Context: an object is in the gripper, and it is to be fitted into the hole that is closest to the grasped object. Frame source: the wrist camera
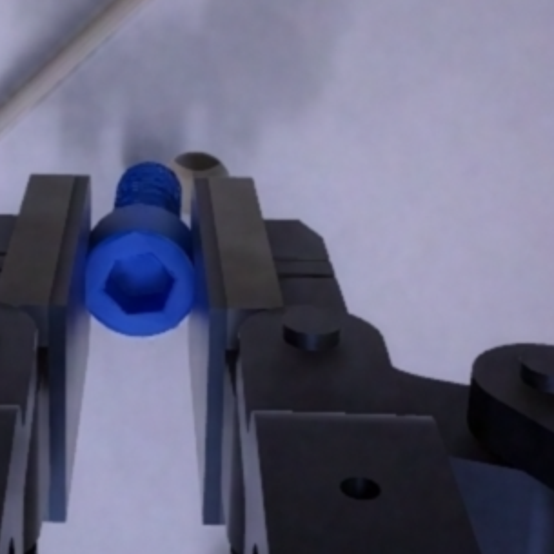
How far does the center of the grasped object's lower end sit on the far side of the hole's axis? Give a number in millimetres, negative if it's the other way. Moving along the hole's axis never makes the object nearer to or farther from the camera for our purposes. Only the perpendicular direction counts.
-1
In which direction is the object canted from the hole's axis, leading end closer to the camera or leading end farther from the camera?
Farther
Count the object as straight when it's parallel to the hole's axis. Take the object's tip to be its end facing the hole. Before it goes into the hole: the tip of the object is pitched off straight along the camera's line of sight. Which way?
Away from the lens
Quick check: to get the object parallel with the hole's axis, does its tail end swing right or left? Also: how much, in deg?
0 deg
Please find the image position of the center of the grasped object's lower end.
(149, 191)
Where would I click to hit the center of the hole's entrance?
(195, 184)
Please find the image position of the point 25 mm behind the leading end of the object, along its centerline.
(139, 273)
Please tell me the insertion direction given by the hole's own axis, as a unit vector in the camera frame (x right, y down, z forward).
[0.08, -0.36, 0.93]
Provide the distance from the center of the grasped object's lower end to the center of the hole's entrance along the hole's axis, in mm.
5 mm
